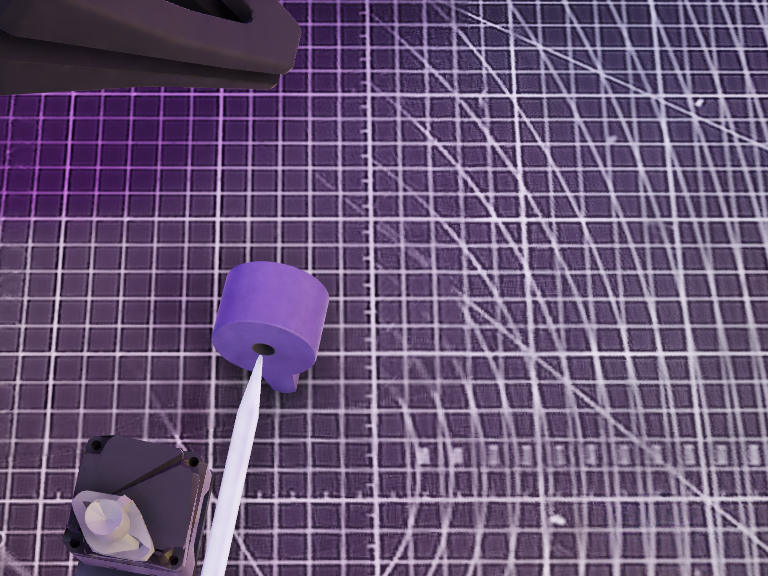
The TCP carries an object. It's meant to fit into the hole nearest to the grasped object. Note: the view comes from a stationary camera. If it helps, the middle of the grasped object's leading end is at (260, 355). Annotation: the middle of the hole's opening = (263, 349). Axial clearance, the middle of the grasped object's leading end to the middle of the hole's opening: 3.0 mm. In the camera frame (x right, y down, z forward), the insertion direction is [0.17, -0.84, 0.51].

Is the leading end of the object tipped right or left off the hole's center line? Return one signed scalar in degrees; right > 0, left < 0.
-1
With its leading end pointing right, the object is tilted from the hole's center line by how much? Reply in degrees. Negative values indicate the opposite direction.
-1
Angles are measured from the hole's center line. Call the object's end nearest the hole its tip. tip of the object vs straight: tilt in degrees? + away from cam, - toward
-7°
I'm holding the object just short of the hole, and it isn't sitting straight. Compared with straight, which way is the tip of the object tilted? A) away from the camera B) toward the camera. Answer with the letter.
B
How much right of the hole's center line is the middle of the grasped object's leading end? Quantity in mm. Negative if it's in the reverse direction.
-0.4
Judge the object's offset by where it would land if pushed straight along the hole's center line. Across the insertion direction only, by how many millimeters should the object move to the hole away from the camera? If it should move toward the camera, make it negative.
+1.5 mm
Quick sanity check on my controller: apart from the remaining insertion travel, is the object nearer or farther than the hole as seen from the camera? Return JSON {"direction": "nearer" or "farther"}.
{"direction": "nearer"}
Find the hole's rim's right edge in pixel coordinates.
(274, 352)
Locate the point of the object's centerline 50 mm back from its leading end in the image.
(226, 515)
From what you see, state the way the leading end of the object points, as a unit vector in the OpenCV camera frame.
[0.17, -0.90, 0.40]
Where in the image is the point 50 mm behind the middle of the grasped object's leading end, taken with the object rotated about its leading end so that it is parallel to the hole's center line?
(225, 507)
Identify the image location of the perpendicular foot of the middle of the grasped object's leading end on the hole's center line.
(261, 358)
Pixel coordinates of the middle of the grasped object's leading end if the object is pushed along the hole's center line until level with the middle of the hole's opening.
(262, 346)
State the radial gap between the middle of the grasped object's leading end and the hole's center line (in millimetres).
1.6 mm
